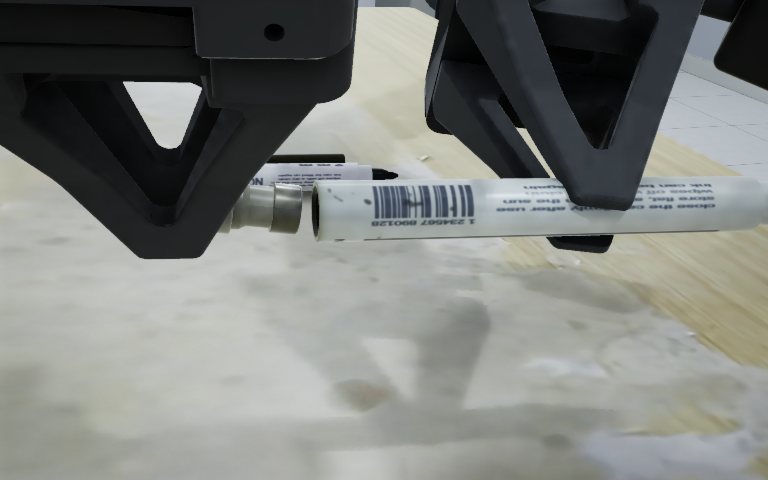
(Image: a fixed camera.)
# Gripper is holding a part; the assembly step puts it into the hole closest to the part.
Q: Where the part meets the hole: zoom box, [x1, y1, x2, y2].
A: [210, 140, 340, 270]
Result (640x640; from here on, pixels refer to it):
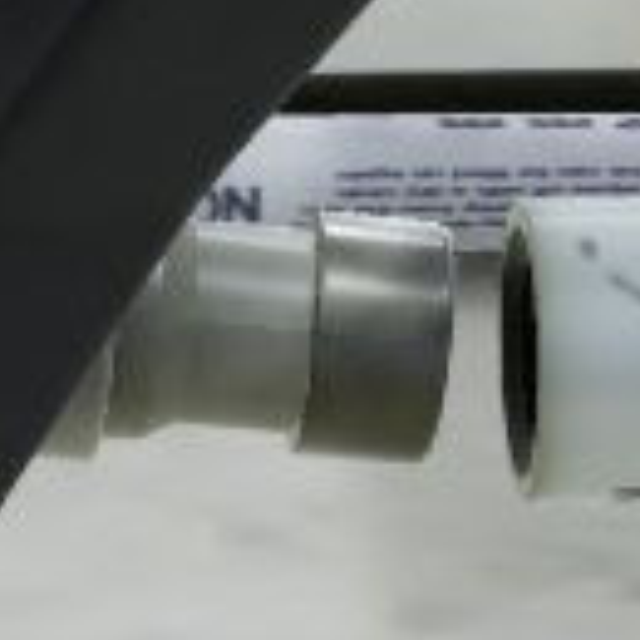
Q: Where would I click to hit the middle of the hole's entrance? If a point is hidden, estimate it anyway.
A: [518, 352]
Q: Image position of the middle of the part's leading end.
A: [435, 346]
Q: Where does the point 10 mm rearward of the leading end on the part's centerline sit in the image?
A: [223, 325]
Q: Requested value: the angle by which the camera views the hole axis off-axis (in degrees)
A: 82.2°
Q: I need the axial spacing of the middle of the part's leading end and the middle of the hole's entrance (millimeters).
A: 4 mm
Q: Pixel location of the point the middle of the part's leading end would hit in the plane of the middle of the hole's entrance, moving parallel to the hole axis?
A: [519, 344]
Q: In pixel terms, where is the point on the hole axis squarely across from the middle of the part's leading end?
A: [434, 354]
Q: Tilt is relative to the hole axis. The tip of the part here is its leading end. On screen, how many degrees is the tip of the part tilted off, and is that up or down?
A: 6.6°, down
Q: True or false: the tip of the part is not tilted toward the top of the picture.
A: True
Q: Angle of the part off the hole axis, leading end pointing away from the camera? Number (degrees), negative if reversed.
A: 1.3
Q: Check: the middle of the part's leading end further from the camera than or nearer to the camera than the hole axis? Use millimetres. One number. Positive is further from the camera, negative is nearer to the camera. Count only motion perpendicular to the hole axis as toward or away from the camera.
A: 0
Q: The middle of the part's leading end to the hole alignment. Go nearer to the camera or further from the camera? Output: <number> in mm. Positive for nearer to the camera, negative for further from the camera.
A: 0
